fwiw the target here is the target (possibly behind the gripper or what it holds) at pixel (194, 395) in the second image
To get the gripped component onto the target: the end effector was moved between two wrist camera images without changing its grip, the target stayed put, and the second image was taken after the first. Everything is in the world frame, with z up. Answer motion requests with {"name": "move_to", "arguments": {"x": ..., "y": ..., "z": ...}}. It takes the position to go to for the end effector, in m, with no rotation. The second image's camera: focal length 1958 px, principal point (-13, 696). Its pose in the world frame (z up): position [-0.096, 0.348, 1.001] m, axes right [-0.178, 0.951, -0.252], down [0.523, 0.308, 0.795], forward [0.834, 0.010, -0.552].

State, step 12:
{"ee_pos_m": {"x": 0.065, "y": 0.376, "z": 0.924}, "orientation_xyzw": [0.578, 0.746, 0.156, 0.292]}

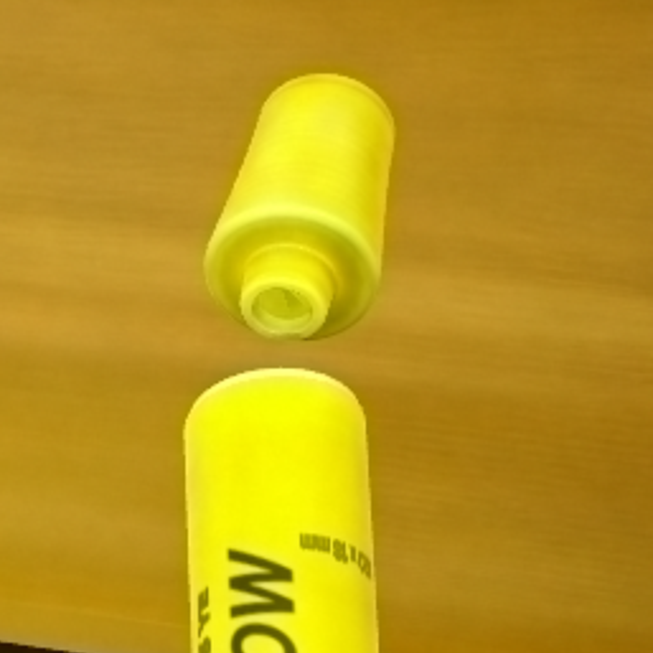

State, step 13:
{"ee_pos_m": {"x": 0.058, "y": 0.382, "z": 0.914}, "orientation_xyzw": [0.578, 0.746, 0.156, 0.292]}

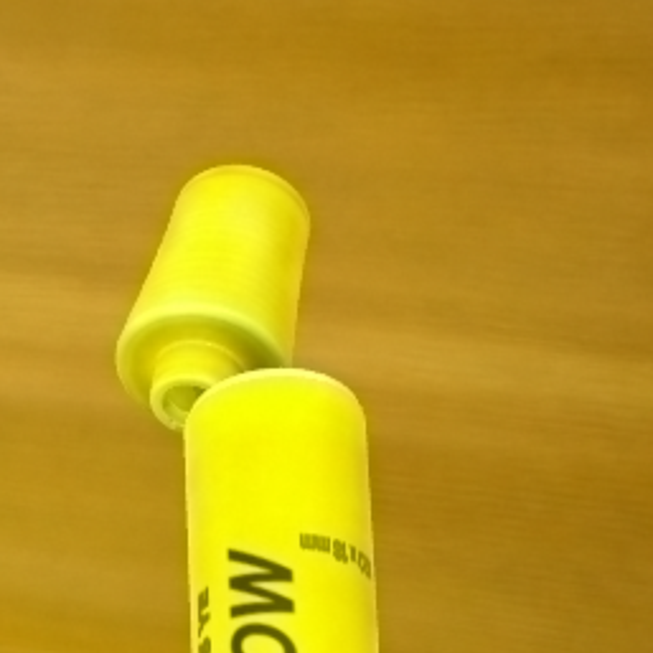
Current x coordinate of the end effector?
0.058
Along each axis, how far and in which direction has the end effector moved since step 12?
{"x": -0.007, "y": 0.006, "z": -0.010}
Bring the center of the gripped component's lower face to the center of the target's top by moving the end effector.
{"name": "move_to", "arguments": {"x": 0.061, "y": 0.374, "z": 0.911}}
